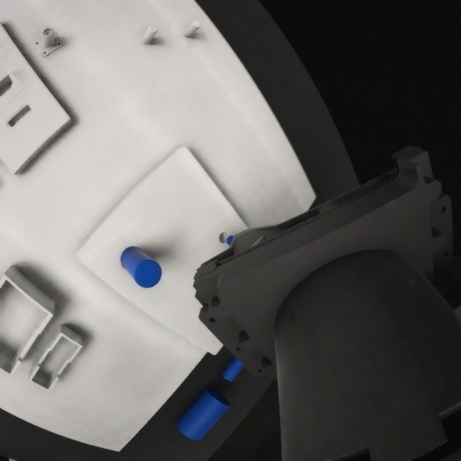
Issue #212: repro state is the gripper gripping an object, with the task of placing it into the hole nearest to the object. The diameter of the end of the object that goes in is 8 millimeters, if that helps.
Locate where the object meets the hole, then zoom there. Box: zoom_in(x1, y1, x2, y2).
zoom_in(180, 200, 280, 300)
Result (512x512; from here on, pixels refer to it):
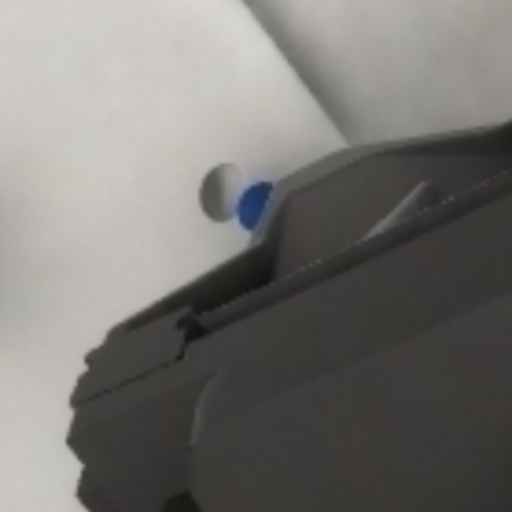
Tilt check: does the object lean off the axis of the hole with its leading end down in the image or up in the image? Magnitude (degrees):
Unclear from this view: probably between 24 deg up and 5 deg down. A closer look or another angle would help.
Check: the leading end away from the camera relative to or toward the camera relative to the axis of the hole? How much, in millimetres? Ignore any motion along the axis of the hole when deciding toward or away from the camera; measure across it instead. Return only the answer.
away, 4 mm
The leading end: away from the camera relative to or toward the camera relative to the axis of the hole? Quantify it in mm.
away, 4 mm
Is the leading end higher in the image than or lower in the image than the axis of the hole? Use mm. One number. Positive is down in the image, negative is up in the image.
1
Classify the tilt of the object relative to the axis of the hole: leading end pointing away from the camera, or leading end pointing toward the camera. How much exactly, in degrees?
Hard to tell from this view: probably between 4 deg away and 33 deg away. I'd look again from closer, or from another side.
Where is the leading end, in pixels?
(259, 206)
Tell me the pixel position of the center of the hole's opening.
(224, 192)
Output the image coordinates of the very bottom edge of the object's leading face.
(252, 232)
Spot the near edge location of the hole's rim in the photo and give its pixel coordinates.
(201, 186)
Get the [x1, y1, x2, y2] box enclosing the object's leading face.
[236, 181, 283, 232]
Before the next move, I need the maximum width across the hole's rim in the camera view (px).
58 px
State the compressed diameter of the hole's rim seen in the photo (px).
46 px
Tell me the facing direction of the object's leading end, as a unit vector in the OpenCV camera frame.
[-0.44, -0.16, 0.88]
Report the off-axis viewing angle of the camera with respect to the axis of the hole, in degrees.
36 deg
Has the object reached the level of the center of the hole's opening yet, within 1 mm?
no
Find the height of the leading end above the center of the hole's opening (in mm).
4 mm
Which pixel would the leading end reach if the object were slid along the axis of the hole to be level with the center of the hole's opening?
(243, 202)
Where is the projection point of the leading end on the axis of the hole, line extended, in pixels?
(241, 197)
